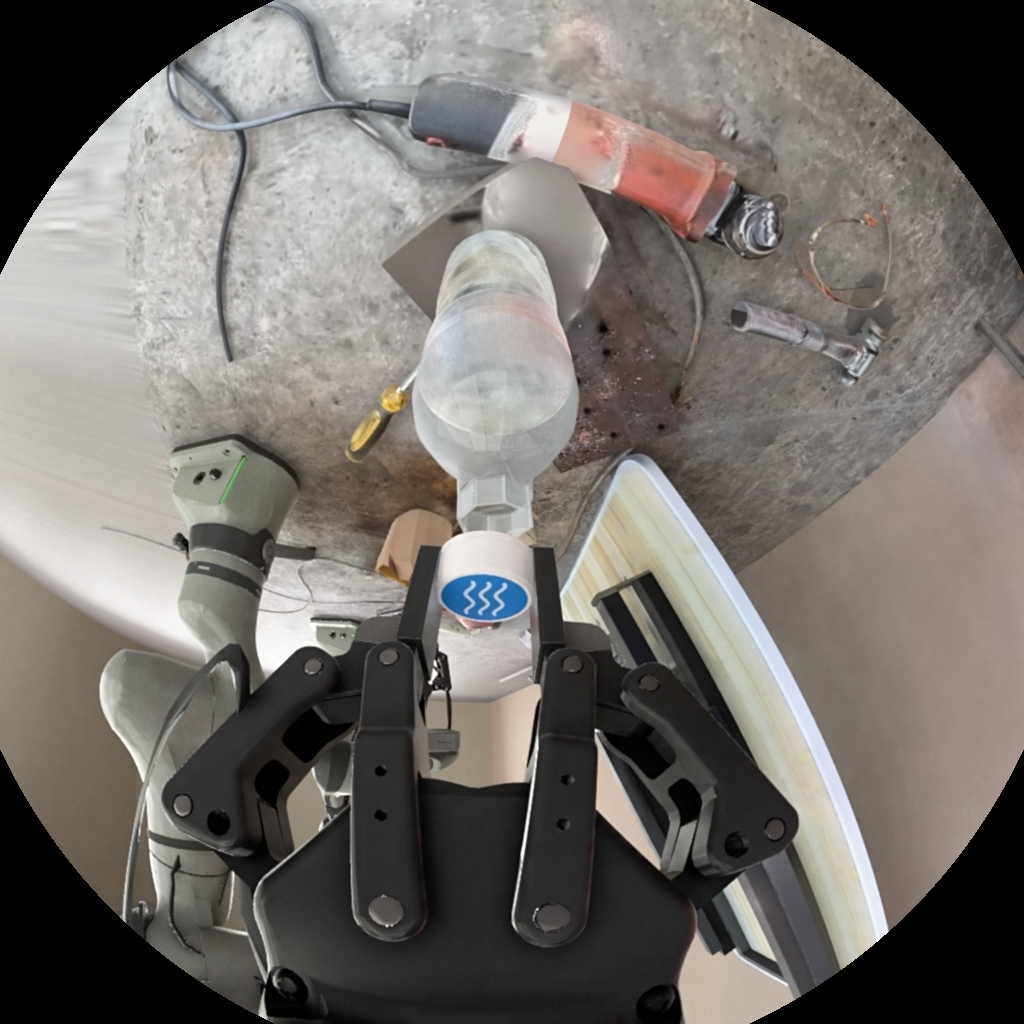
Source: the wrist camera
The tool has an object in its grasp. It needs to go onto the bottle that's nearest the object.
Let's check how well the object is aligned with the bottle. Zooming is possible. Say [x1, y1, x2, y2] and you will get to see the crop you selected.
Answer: [400, 470, 560, 630]
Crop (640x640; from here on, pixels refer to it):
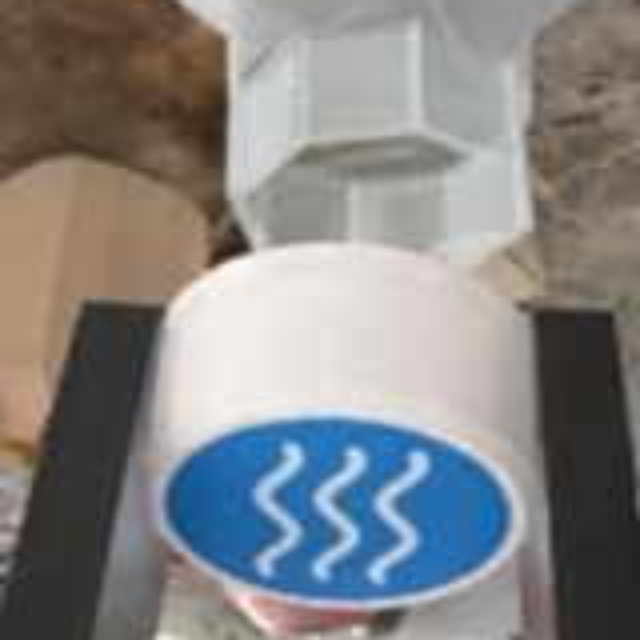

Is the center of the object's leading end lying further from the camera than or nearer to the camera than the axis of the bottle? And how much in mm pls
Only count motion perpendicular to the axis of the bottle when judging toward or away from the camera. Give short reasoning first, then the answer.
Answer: Leading end at (347, 373), bottle at (382, 210)
Gap along the axis ≈ 13.0 mm
Pushed straight on, it lands at (347, 236)
Its miss has a component of 25.5 px further from the camera
Scale that way ≈ 6.09 px/mm
Offset = 25.5 / 6.09 = 4.2 mm
Final answer: 4.2 mm further

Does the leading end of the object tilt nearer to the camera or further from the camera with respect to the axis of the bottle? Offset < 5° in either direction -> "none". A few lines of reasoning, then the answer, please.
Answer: If it were straight, the object would be seen about 65° from end-on
It's seen about 53° from end-on
Its rear end leans 65 - 53 = 12° nearer to the camera, so its leading end points further from the camera
Final answer: Further

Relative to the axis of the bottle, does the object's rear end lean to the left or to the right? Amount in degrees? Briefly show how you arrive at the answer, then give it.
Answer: Leading end at (347, 373)
10 mm back along its center line: (341, 474)
If it were straight, that would be at (348, 487)
The difference has a component of 6.5 px to the left
At about 12.79 px/mm, that's 6.5 / 12.79 = 0.5 mm
Its rear end leans asin(0.5 / 10) = 3° that way, so its leading end points to the right
Final answer: 3° left

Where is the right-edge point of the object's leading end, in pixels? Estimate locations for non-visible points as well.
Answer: (542, 378)

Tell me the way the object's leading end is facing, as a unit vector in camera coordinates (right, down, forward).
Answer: [0.01, -0.70, 0.71]

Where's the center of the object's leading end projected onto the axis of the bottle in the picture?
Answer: (384, 350)
